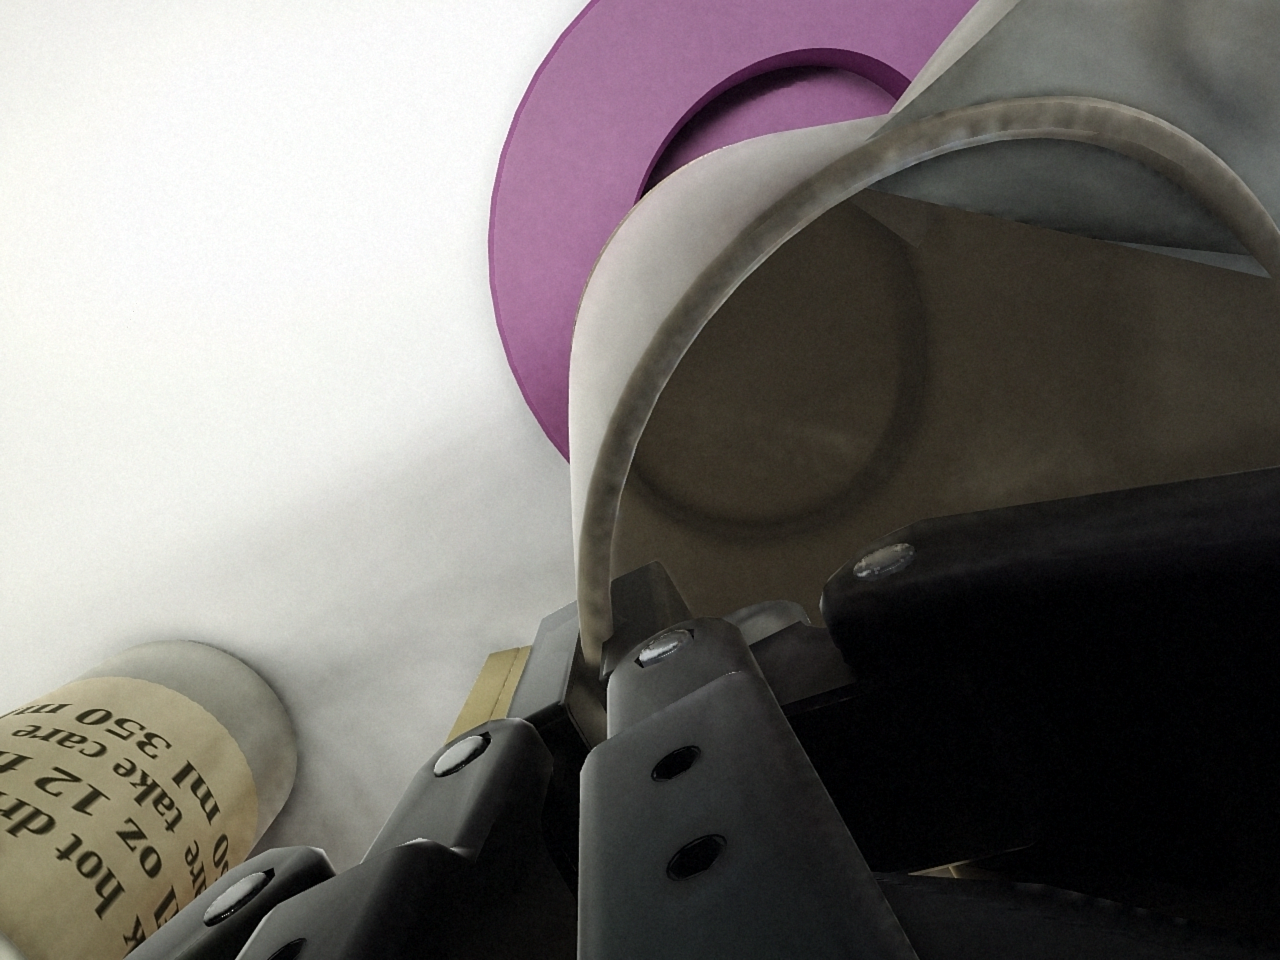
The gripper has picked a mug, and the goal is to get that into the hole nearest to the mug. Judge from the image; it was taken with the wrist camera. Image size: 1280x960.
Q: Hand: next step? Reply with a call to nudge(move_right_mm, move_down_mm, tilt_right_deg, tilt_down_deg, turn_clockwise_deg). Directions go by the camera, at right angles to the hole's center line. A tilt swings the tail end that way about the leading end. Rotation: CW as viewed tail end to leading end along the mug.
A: nudge(12.2, -19.8, -8, -7, 0)
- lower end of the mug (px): (763, 357)
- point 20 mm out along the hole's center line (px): (823, 257)
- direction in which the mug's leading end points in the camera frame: [-0.11, -0.32, 0.94]
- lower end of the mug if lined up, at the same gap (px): (828, 257)
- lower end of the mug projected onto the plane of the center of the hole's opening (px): (753, 347)
